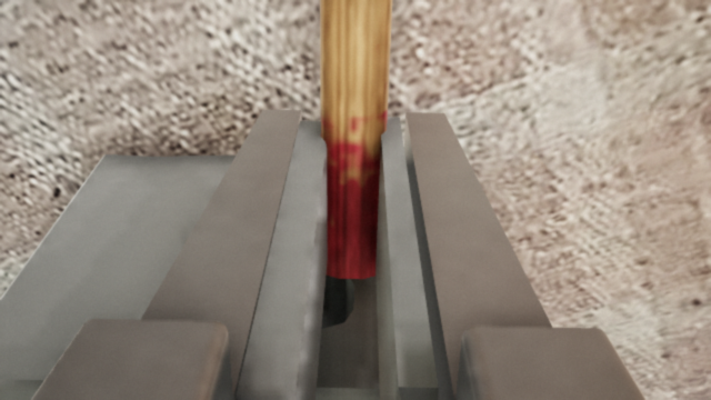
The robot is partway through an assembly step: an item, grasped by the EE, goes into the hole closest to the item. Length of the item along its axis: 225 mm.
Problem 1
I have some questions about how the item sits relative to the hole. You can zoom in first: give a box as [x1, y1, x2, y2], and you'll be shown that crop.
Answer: [150, 50, 500, 400]
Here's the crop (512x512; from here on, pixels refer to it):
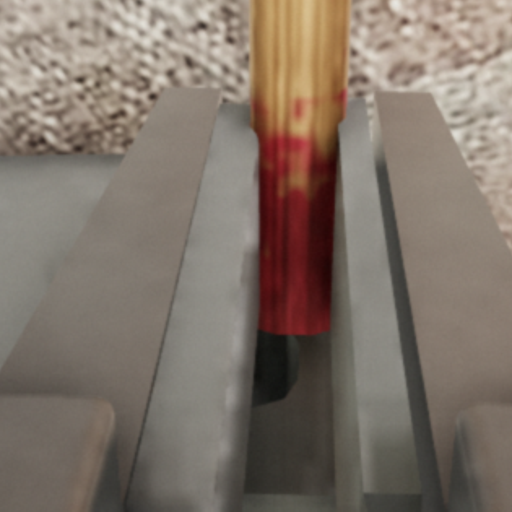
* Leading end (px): [294, 317]
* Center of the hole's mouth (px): [229, 360]
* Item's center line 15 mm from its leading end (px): [297, 145]
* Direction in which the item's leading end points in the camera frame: [-0.02, 0.84, 0.54]
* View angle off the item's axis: 52°
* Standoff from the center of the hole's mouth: 6 mm
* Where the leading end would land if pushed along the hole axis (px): [293, 375]

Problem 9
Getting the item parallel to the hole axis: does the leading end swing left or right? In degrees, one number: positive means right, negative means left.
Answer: +1

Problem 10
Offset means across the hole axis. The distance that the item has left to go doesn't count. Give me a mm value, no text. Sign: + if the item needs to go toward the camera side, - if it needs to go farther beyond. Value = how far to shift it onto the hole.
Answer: -2

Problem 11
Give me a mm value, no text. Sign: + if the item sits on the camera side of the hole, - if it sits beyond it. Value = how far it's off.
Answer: 2
